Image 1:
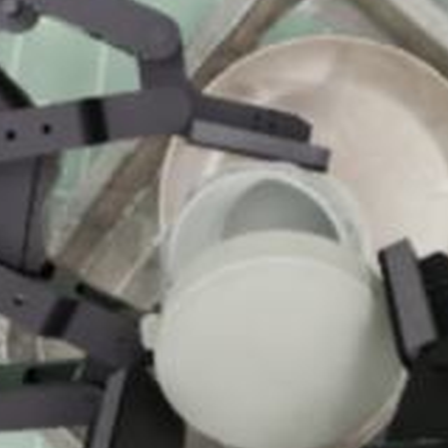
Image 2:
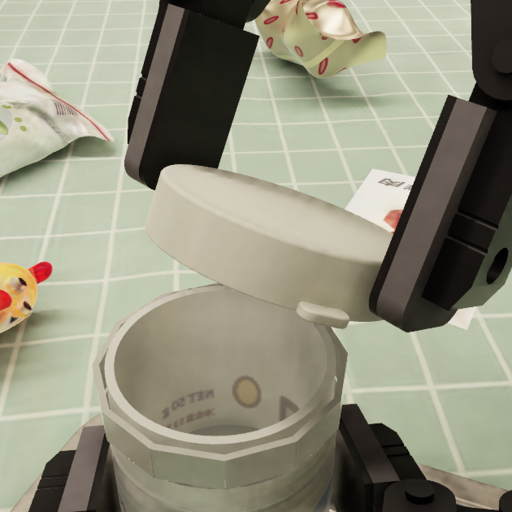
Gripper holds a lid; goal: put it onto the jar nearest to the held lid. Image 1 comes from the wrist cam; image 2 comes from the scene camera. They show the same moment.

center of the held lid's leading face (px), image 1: [269, 333]
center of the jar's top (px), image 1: [256, 265]
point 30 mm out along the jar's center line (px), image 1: [220, 284]
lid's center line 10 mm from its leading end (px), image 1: [269, 361]
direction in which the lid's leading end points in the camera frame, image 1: [0.00, -0.61, 0.79]
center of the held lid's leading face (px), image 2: [275, 265]
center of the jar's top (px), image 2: [221, 353]
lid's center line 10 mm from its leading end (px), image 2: [291, 219]
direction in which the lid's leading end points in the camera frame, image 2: [-0.32, 0.92, 0.24]
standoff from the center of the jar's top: 13.9 mm
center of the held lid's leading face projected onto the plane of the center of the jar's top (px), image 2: [274, 319]
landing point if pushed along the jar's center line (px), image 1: [282, 321]

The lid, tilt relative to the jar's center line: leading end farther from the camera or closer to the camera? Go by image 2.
closer

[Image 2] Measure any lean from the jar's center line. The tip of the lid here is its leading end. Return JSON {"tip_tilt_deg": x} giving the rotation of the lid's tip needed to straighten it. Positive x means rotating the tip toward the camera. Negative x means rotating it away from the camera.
{"tip_tilt_deg": -20}

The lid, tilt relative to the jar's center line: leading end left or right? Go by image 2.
left

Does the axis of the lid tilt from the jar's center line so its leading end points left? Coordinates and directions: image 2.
yes

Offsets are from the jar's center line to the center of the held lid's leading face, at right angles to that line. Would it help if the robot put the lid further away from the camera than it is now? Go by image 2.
No
